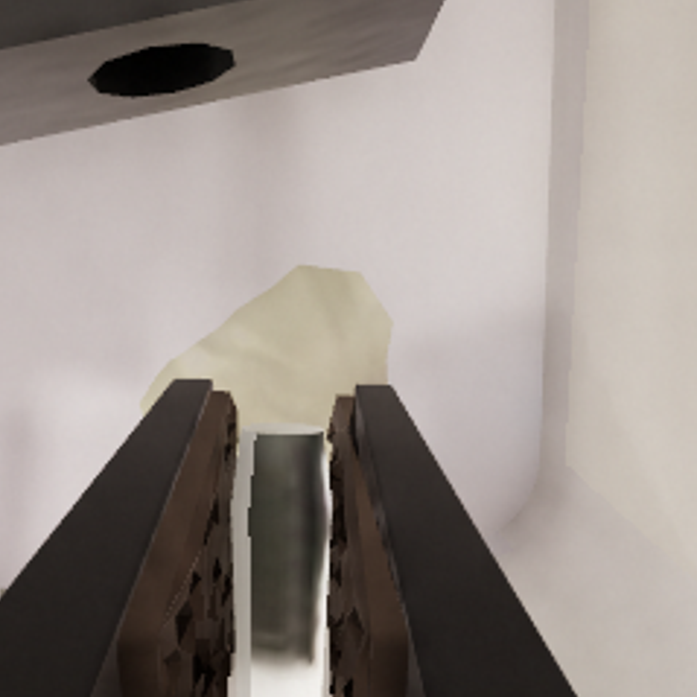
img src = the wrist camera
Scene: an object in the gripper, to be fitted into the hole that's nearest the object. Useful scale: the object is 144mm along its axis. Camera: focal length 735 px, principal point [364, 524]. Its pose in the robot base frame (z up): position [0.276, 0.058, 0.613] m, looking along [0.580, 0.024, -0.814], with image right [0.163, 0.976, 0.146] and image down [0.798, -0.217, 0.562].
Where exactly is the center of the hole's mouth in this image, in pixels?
[163, 72]

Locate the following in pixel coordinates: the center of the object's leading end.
[282, 428]

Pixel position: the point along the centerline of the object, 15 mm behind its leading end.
[280, 578]

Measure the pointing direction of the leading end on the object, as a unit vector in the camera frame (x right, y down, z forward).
[0.04, -0.96, -0.26]

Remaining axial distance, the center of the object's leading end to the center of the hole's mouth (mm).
30 mm

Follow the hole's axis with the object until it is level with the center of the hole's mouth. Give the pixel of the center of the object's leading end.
[197, 73]

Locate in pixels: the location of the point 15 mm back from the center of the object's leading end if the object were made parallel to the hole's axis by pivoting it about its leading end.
[317, 573]

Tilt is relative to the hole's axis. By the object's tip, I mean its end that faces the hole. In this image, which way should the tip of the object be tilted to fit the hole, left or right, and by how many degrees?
Left, 14.3 degrees

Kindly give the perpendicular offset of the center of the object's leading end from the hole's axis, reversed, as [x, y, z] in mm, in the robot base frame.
[-0.6, -2.5, 1.8]

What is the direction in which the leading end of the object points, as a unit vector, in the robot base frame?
[-0.91, 0.25, -0.32]

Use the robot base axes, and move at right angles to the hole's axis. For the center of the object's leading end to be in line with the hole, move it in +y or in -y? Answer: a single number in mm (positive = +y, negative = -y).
-3

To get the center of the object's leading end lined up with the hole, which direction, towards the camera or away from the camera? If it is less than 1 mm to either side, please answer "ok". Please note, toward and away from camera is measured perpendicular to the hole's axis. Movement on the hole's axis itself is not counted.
towards

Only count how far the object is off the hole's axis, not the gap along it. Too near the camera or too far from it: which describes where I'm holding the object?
Too far from it.

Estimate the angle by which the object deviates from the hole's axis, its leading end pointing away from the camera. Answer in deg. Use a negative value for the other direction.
+0.1
